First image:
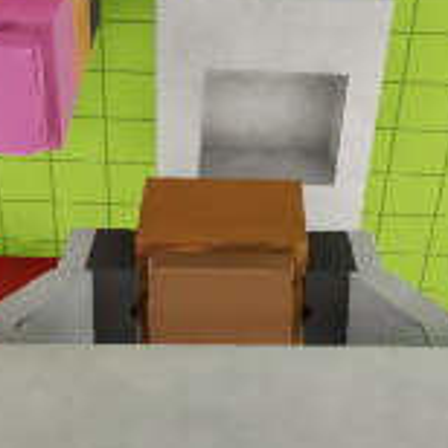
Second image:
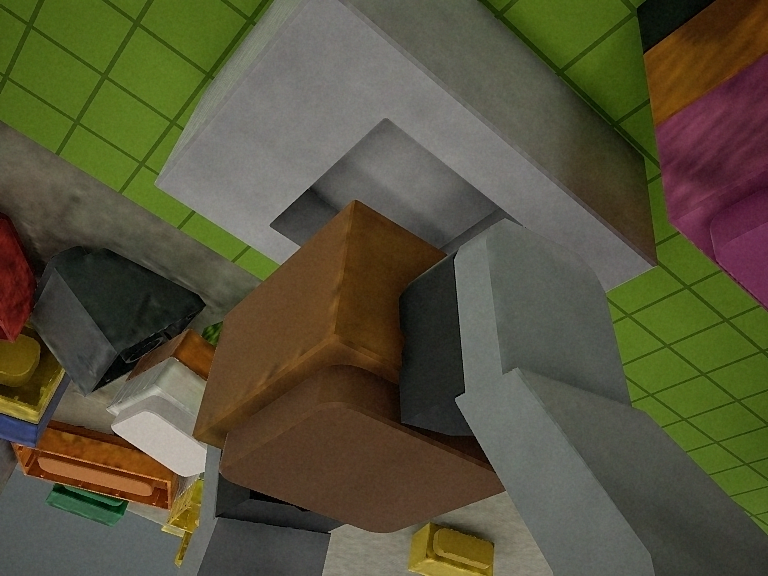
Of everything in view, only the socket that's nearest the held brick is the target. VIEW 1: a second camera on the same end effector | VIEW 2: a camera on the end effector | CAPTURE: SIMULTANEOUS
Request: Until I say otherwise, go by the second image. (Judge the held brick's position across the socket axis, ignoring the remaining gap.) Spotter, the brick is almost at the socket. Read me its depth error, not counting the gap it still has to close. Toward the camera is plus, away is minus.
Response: +12.3 mm

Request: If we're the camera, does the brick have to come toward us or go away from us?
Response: away from us

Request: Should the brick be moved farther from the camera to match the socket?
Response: Yes

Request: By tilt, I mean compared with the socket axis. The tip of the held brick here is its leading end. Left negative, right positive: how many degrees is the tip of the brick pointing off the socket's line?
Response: -4°

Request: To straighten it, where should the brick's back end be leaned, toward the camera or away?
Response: It should be leaned toward the camera.
